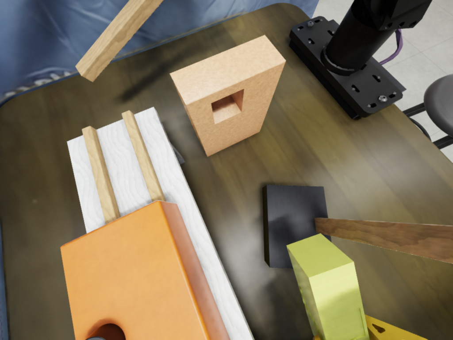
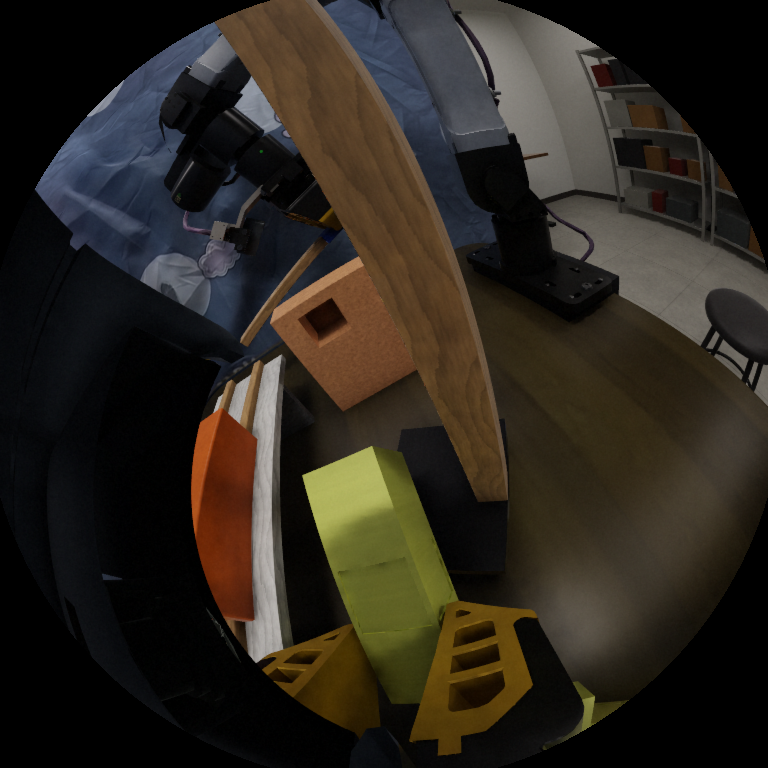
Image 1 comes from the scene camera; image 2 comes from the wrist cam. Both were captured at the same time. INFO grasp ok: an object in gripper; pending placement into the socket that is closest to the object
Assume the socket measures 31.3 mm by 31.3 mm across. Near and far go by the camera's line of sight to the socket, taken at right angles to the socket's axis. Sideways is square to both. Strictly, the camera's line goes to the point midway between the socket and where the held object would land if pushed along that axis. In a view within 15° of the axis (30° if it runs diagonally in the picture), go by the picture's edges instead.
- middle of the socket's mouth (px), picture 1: (228, 108)
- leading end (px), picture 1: (315, 252)
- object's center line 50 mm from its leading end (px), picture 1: (329, 305)
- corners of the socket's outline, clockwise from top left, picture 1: (211, 103), (244, 88), (241, 112), (214, 124)
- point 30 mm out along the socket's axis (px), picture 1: (243, 133)
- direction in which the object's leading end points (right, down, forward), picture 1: [-0.32, -0.93, -0.18]
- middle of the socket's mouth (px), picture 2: (325, 323)
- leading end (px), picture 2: (355, 463)
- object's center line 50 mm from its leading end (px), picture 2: (398, 585)
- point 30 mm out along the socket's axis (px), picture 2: (328, 340)
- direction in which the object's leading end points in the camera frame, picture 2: [-0.33, -0.84, 0.42]
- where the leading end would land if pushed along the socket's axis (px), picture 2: (325, 323)
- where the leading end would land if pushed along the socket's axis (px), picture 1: (228, 108)
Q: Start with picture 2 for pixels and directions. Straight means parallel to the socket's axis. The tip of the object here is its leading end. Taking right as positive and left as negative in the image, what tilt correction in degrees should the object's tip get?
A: 4.0°
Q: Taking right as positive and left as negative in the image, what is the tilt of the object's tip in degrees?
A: -4.0°
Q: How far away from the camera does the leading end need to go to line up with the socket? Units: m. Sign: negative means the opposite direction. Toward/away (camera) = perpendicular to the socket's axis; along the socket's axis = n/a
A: -0.0002
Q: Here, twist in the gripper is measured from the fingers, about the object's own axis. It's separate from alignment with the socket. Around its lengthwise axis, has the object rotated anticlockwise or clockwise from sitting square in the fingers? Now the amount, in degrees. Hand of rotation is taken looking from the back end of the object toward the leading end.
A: anticlockwise, 6.4 degrees
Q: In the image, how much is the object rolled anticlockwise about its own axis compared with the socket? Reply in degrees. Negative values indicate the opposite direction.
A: 5.4
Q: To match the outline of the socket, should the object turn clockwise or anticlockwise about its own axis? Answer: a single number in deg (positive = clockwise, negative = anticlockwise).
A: 5.4
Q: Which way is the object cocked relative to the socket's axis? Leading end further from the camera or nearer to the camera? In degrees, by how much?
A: nearer, 26.2 degrees
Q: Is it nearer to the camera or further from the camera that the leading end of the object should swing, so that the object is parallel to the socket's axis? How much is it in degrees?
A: further, 26.2 degrees
